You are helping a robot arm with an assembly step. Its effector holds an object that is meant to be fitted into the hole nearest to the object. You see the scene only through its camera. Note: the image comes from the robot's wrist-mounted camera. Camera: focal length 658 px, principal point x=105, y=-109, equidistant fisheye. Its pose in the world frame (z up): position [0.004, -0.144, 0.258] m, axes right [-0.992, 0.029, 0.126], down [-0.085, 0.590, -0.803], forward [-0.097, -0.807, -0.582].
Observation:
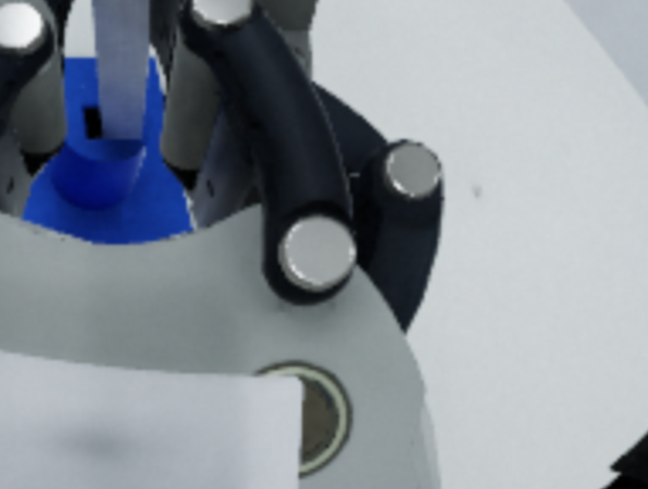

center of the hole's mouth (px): x=104, y=121
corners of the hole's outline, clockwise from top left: x=82, y=105, x=121, y=104, x=127, y=137, x=86, y=138
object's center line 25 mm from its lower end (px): x=122, y=98
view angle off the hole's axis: 35°
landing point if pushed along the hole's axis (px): x=120, y=128
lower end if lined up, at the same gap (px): x=106, y=114
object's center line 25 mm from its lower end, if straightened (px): x=133, y=80

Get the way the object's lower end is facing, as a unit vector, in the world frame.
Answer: [-0.15, -0.27, -0.95]

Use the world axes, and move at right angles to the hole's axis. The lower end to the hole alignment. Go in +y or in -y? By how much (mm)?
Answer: 2.8 mm -y

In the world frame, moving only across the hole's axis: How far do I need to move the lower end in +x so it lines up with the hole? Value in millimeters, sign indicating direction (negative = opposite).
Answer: +6.0

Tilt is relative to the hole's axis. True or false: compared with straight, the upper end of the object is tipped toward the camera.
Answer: True

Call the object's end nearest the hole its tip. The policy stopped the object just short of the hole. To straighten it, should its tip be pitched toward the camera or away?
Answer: Its tip should be pitched toward the camera.

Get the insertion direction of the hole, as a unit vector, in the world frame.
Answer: [0.00, 0.00, -1.00]
